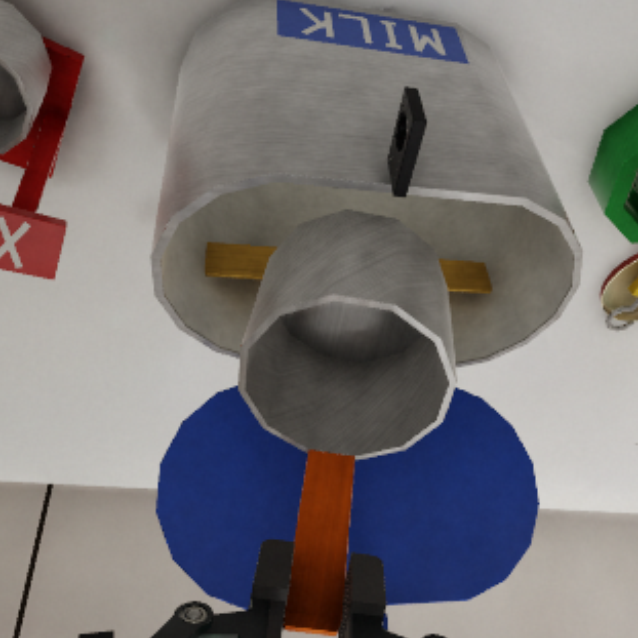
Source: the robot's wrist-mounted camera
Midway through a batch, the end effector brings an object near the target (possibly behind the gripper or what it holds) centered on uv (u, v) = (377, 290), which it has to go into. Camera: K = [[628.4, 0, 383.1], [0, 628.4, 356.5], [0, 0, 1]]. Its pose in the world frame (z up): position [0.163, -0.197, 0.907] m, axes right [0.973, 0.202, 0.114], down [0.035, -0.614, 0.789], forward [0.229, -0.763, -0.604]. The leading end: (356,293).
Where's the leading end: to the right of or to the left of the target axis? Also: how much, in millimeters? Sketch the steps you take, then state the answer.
Leading end at (356,293), target at (377,290)
Gap along the axis ≈ 10.4 mm
Pushed straight in, it lands at (353,270)
Its miss has a component of 21.0 px to the left
Scale that way ≈ 2.9 px/mm
Offset = 21.0 / 2.9 = 7.2 mm
Answer: Left, 7.2 mm

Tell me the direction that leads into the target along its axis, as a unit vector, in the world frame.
[0.00, 0.00, -1.00]

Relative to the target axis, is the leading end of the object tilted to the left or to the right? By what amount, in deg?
Right, 7 degrees

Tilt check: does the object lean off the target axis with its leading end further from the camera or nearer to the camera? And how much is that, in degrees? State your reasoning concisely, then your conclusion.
Leading end at (356,293)
50 mm back along its center line: (345,396)
If it were straight, that would be at (371,423)
The difference has a component of 24.1 px nearer to the camera
At about 1.99 px/mm, that's 24.1 / 1.99 = 12.1 mm
Its rear end leans asin(12.1 / 50) = 14° that way, so its leading end points further from the camera
Answer: Further, 14 degrees

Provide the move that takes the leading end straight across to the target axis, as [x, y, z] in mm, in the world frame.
[10.1, -8.9, 0.0]

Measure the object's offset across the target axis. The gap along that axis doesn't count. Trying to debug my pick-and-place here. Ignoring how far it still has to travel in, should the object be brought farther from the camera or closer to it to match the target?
Farther

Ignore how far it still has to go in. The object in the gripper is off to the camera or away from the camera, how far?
To the camera, 11.3 mm.

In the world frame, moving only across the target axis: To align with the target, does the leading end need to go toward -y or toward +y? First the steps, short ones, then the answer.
Move to the right ≈ 7.2 mm, along [0.96, 0.27, 0.00]
Move further from the camera ≈ 11.3 mm, along [0.27, -0.96, 0.00]
y: 7.2 × 0.27 + 11.3 × -0.96 = -8.9 mm
Answer: -y

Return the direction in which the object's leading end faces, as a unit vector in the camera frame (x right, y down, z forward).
[0.02, -0.63, 0.78]
